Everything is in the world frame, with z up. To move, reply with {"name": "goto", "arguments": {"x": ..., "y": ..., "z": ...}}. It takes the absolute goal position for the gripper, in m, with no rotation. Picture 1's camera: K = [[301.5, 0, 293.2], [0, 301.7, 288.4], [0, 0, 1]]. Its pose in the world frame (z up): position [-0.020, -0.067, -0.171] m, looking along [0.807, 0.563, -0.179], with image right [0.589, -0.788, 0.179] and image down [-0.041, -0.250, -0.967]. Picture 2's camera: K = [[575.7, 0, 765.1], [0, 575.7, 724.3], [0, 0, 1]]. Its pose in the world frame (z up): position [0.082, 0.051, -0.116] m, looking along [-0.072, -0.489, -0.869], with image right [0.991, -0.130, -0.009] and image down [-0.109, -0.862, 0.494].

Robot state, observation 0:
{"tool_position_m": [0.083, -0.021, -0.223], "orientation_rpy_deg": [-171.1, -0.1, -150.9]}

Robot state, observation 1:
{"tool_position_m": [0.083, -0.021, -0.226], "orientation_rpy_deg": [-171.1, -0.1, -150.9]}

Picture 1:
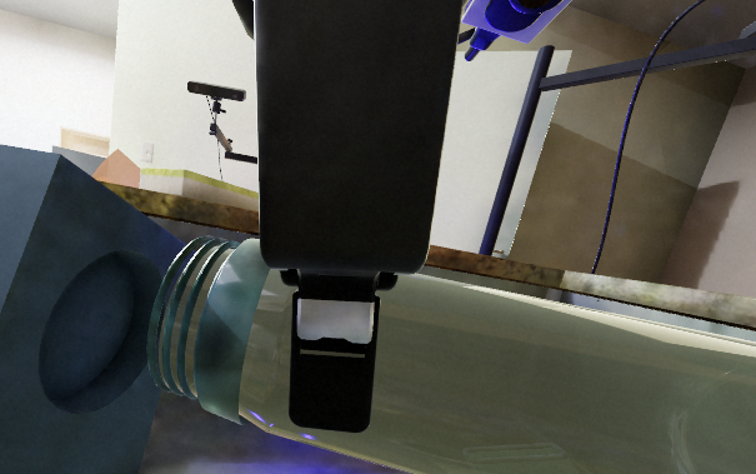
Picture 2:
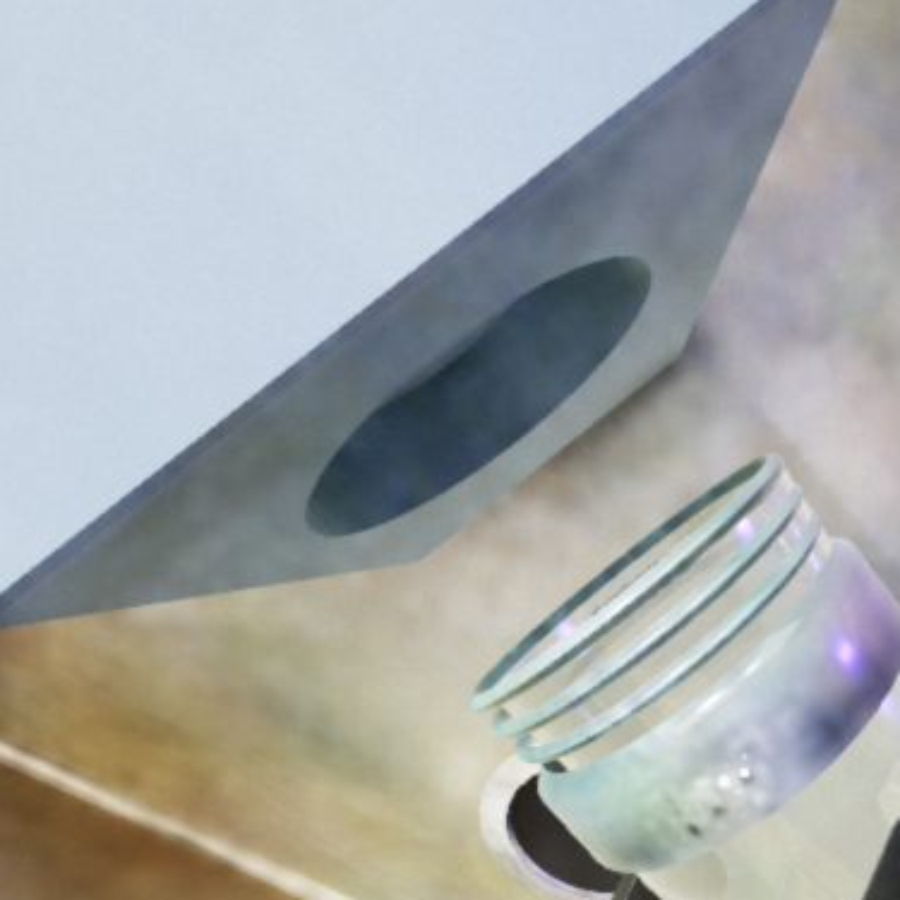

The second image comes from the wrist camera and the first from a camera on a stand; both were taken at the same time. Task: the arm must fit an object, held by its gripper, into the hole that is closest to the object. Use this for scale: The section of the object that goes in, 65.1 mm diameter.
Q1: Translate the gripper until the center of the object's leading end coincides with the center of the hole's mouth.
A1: {"name": "goto", "arguments": {"x": 0.065, "y": 0.004, "z": -0.239}}

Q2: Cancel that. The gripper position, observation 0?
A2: [0.083, -0.021, -0.223]

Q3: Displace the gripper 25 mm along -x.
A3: {"name": "goto", "arguments": {"x": 0.058, "y": -0.021, "z": -0.226}}
